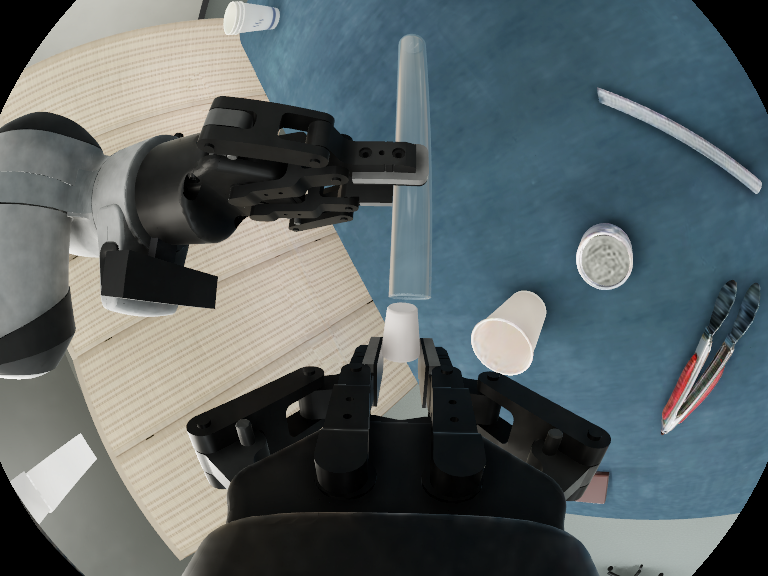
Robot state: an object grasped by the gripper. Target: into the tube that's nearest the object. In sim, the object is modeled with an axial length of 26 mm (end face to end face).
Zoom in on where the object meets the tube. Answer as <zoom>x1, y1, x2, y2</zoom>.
<zoom>360, 280, 460, 380</zoom>
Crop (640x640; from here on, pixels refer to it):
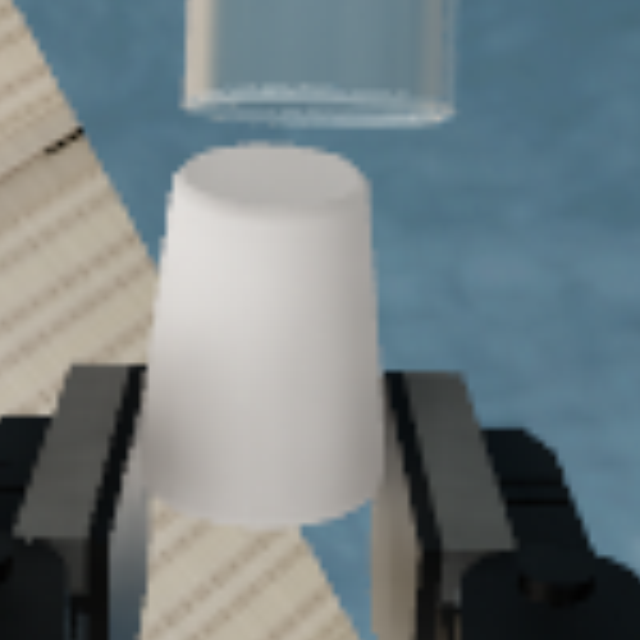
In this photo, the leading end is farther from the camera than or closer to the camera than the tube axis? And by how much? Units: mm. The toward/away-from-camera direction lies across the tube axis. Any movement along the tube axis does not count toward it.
Hard to tell from this view: somewhere between 14 mm closer and 9 mm farther. I'd look again from closer, or from another side.
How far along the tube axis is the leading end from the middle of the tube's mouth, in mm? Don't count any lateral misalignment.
5 mm
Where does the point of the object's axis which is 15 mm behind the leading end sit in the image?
[264, 348]
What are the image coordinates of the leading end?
[271, 174]
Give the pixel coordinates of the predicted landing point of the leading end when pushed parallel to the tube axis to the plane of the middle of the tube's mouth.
[273, 115]
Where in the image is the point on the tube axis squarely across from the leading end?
[316, 174]
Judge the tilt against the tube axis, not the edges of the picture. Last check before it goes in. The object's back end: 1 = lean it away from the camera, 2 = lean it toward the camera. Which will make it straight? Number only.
2
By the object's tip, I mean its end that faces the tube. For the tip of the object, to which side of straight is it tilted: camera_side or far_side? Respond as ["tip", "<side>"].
["tip", "camera_side"]
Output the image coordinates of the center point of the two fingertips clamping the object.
[261, 505]
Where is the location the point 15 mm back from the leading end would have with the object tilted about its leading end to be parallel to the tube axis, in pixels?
[262, 366]
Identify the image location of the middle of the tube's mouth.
[318, 115]
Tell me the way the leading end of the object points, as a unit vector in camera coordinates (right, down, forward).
[0.01, -0.96, -0.28]
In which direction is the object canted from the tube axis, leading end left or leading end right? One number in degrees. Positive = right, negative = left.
0
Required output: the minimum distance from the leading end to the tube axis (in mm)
4
